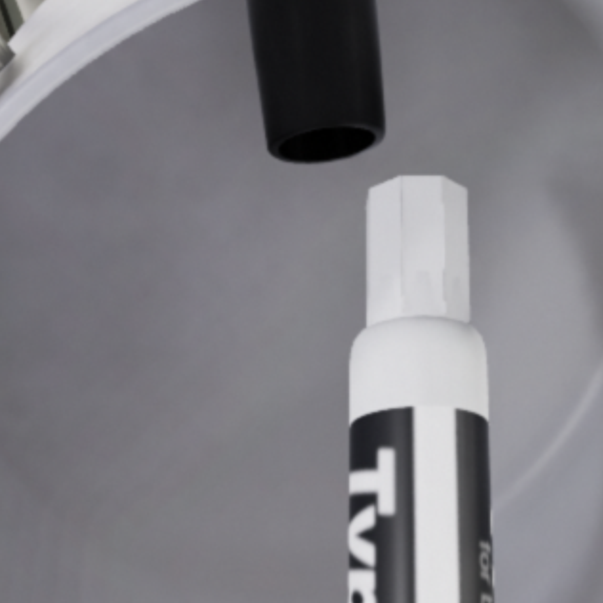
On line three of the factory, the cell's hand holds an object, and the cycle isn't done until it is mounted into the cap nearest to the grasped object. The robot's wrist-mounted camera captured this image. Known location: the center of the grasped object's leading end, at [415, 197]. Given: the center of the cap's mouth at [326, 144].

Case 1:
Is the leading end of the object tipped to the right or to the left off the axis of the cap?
Right
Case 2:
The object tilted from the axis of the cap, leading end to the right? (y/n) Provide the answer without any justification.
Yes
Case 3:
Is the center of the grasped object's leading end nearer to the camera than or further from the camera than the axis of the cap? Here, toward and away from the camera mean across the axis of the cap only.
Nearer
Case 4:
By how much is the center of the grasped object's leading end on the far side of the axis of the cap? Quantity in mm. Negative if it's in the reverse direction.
-8.0
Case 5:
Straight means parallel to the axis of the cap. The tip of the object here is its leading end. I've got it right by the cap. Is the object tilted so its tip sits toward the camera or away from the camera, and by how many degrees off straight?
Tip away from the camera, 10°
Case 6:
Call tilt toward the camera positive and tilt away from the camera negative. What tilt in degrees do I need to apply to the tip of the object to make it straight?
+10°
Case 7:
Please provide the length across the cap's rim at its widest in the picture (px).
98 px
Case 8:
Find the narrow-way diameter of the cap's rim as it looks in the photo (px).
32 px
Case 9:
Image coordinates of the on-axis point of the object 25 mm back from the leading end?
[418, 384]
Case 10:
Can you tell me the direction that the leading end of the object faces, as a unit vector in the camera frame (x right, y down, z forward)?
[0.02, -0.98, 0.21]
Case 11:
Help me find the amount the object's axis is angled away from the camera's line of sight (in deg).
64°
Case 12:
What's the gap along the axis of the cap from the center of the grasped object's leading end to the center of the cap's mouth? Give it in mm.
11.3 mm
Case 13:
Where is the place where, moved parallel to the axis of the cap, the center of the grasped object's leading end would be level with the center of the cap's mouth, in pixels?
[406, 111]
